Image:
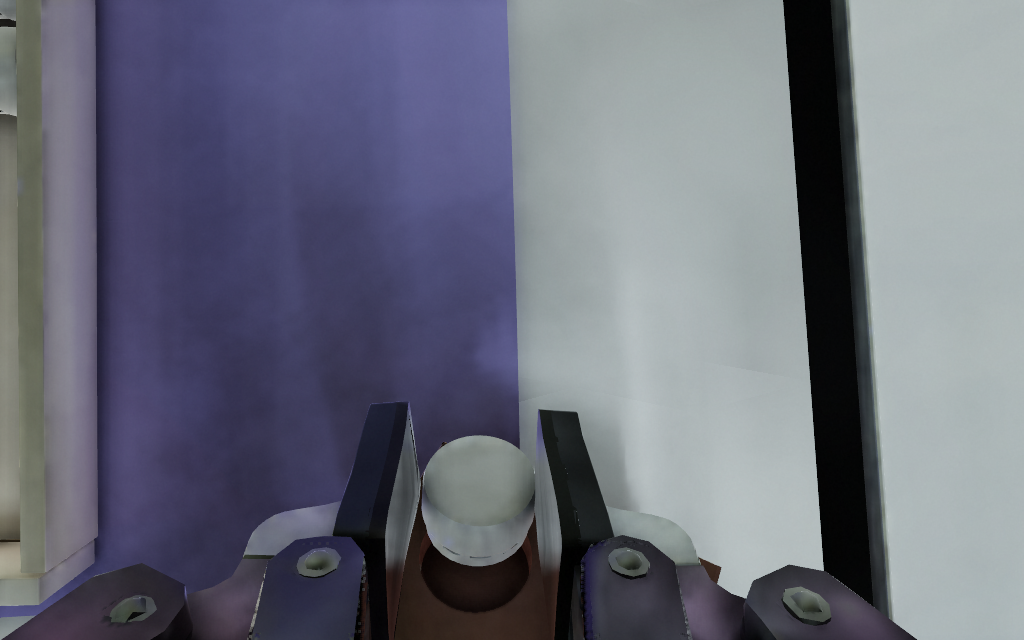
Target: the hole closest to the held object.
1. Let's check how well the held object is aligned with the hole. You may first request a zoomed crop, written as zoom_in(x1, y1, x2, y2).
zoom_in(360, 410, 590, 640)
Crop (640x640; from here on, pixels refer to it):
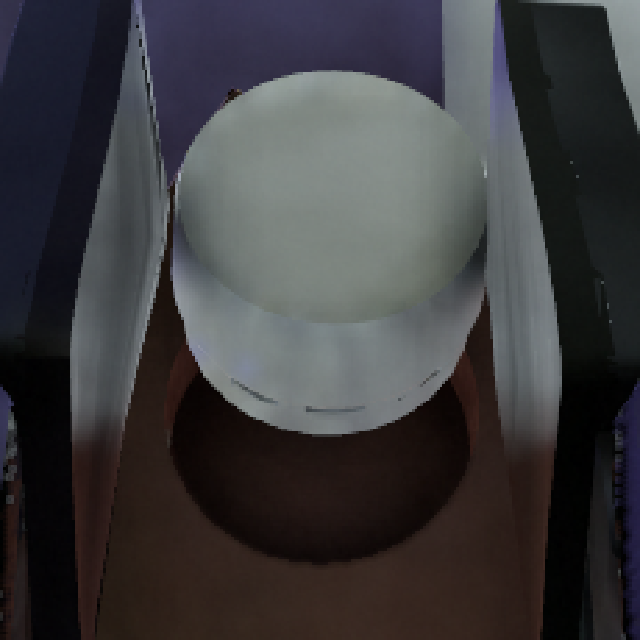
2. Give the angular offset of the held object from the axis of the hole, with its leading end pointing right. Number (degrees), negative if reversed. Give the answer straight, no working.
0
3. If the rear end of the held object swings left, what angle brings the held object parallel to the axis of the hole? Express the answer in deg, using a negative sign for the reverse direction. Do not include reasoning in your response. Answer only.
0
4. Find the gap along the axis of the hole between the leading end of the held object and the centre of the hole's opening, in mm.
8
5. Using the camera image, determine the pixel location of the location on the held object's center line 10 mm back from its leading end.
(332, 219)
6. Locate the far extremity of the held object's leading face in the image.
(332, 187)
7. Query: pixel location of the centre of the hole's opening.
(322, 403)
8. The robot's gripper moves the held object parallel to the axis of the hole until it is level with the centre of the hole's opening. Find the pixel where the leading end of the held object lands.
(325, 355)
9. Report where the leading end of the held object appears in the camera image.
(327, 305)
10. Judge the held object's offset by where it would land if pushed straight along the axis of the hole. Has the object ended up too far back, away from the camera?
Yes
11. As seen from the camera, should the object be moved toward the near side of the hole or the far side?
near
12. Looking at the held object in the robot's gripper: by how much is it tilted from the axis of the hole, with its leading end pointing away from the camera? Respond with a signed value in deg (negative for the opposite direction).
-8
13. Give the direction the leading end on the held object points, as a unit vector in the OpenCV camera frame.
[-0.07, 0.77, 0.64]
